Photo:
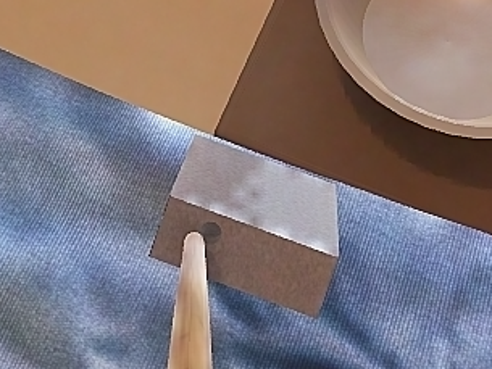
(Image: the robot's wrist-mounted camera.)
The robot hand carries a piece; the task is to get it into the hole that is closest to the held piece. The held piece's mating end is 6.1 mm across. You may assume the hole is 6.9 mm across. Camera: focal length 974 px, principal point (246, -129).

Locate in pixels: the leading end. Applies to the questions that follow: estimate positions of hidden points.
(194, 241)
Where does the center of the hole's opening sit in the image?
(210, 233)
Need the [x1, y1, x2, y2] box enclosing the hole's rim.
[199, 221, 221, 244]
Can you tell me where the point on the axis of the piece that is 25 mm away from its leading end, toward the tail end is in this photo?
(193, 256)
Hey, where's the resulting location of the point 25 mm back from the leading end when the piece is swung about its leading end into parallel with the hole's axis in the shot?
(182, 280)
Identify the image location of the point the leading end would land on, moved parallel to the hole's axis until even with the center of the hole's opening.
(197, 232)
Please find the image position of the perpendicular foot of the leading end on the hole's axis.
(207, 242)
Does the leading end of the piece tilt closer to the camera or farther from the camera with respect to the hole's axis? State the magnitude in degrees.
16° farther
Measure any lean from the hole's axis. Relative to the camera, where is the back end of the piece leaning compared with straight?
Toward the camera
